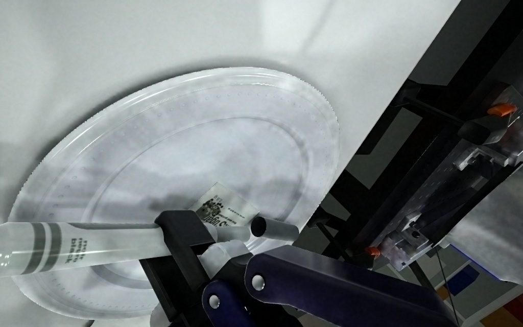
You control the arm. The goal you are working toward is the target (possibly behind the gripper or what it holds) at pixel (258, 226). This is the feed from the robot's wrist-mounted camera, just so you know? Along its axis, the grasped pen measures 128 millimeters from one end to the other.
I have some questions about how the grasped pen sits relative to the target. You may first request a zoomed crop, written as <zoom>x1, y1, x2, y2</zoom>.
<zoom>180, 200, 280, 300</zoom>
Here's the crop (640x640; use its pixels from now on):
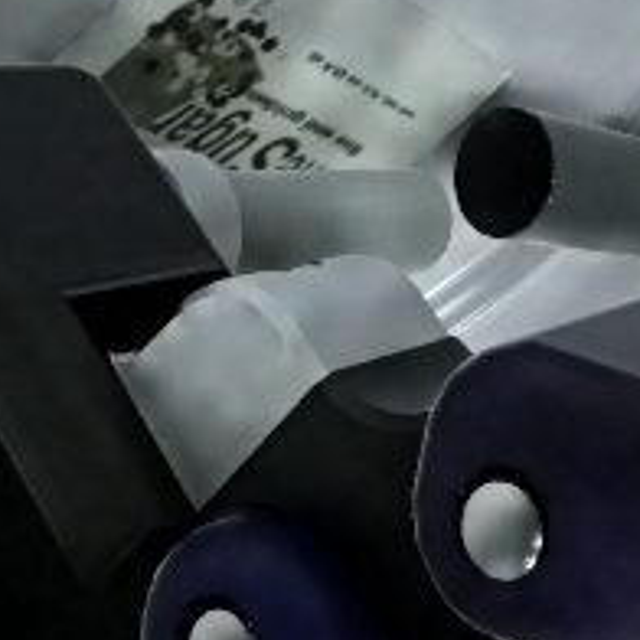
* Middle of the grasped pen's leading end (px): (409, 220)
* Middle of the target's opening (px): (502, 171)
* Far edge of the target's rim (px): (456, 163)
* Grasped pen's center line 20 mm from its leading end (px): (292, 227)
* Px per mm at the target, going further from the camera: 6.9
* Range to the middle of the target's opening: 18.3 cm
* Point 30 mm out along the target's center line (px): (310, 133)
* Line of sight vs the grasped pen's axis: 33°
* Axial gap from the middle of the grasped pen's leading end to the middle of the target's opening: 11.9 mm
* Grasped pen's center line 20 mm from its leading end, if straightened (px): (270, 199)
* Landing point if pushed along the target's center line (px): (481, 231)
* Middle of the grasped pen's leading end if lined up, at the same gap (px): (432, 157)

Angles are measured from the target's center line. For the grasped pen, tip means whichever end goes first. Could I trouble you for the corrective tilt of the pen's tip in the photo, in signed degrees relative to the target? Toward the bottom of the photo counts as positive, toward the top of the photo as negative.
+6°

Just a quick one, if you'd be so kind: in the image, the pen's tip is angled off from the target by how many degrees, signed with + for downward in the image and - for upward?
-6°

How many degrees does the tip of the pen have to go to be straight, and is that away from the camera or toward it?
10°, toward the camera

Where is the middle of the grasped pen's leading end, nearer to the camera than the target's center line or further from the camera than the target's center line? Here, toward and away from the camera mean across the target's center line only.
Further

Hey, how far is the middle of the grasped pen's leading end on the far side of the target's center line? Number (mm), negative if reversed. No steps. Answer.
1.7

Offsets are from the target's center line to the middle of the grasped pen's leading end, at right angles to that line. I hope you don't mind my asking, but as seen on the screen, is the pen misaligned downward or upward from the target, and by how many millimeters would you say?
Downward, 6.8 mm
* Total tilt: 11°
